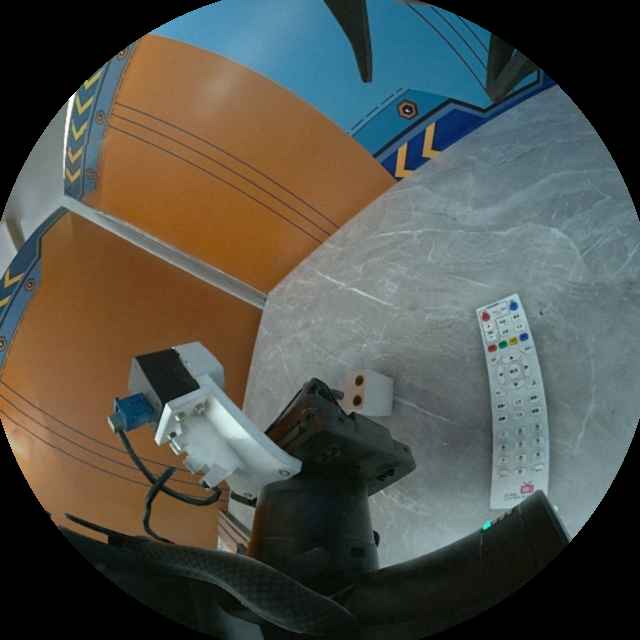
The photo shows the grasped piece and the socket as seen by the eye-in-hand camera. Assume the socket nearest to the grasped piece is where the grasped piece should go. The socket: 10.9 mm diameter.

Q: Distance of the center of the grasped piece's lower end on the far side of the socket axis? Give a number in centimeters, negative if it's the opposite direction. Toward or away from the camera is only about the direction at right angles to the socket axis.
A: 0.02
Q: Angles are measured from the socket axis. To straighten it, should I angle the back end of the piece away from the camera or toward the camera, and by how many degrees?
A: Away from the camera, 4 degrees
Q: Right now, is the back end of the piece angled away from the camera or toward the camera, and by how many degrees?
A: Toward the camera, 4 degrees
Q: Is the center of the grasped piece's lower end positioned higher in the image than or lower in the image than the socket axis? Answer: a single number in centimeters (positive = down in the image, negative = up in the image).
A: -0.03
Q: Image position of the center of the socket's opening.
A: (357, 400)
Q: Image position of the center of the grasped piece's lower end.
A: (340, 395)
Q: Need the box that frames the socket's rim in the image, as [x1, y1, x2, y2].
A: [353, 395, 361, 405]
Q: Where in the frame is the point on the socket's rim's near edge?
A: (360, 401)
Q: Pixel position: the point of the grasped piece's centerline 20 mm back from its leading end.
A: (325, 392)
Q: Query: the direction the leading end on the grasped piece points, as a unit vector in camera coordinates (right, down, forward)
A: [0.73, 0.37, 0.57]
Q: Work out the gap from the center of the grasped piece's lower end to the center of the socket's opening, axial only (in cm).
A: 2.38
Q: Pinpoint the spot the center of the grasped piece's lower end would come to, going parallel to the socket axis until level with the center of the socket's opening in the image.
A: (357, 400)
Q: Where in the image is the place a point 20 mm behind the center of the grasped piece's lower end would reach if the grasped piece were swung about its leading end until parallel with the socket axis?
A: (324, 391)
